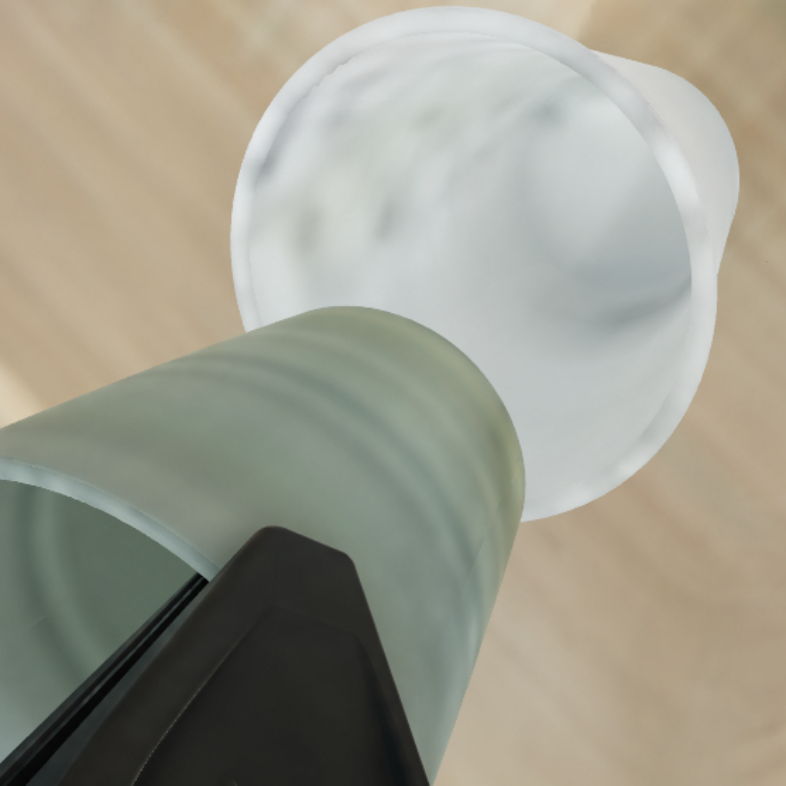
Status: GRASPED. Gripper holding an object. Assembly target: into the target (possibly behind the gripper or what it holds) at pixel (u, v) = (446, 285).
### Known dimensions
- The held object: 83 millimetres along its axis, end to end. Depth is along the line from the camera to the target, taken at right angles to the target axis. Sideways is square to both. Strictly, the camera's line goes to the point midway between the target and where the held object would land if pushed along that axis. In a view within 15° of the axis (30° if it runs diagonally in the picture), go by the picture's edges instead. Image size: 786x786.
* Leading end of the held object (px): (377, 452)
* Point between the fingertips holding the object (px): (274, 559)
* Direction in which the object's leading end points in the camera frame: [0.42, -0.43, 0.80]
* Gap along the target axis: 14 mm
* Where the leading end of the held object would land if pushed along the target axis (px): (414, 424)
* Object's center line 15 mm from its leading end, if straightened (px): (333, 485)
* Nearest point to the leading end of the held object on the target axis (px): (409, 307)
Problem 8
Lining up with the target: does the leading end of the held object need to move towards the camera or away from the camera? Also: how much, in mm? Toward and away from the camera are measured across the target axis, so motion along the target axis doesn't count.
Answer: 21 mm towards
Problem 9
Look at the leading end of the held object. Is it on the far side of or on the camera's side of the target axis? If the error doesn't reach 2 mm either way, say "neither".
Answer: Far side
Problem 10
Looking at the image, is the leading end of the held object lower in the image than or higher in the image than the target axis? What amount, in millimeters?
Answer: 17 mm lower
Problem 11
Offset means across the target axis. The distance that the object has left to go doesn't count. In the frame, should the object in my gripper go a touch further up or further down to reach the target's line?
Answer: up
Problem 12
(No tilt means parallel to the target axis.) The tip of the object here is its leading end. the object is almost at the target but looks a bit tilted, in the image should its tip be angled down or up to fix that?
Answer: its tip should be angled down.
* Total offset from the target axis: 27 mm
